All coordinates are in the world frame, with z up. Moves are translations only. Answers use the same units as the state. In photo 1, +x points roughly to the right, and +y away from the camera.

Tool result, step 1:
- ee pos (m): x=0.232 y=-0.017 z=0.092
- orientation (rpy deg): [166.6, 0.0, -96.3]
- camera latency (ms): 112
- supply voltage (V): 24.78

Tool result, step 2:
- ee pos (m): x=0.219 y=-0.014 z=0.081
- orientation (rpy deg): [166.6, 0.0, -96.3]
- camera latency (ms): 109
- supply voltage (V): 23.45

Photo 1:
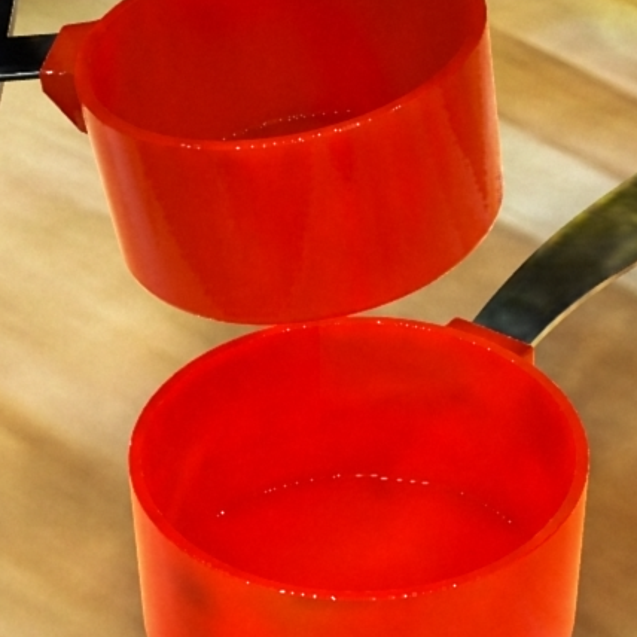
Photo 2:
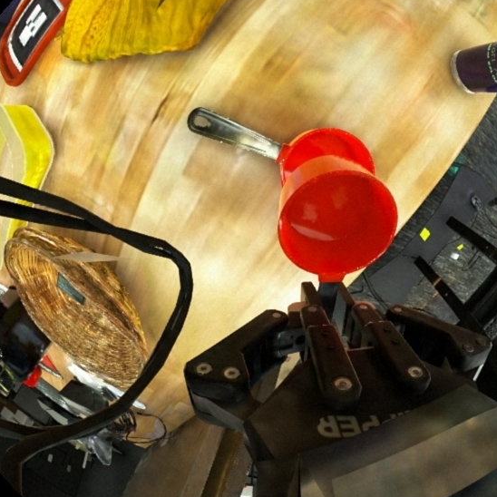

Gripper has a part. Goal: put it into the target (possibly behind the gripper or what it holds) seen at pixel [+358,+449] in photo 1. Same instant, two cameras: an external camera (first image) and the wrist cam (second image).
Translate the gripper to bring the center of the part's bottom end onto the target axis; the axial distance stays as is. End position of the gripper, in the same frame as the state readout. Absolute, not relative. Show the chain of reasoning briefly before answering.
Now at x=0.219 y=-0.014 z=0.081
Move by x=0.008 y=-0.009 z=0.000
x: 0.219 + 0.008 = 0.227
y: -0.014 - 0.009 = -0.023
z: 0.081 + 0.000 = 0.081
=> x=0.227 y=-0.023 z=0.081
